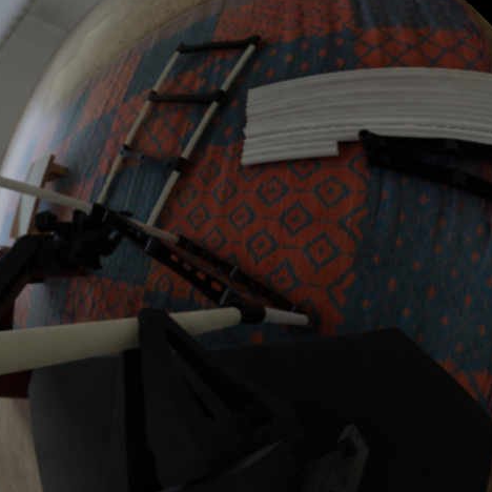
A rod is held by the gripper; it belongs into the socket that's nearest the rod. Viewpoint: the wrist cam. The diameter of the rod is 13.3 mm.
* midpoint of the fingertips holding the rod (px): (141, 319)
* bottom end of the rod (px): (233, 316)
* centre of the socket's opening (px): (235, 310)
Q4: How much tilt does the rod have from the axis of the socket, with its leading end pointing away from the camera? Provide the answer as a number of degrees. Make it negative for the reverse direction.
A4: 6
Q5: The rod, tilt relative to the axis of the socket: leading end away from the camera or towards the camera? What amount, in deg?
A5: 6 deg away
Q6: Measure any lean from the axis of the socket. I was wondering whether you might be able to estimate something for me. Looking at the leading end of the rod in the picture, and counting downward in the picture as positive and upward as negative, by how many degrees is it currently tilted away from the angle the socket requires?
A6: -7°
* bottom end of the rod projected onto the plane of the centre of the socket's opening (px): (237, 316)
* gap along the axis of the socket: 6.3 mm
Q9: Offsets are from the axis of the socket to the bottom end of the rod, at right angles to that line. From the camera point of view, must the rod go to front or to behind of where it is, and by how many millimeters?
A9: To behind, 2.4 mm
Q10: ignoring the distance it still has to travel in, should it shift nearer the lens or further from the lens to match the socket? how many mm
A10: further from the lens, 2.4 mm
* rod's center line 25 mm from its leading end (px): (216, 319)
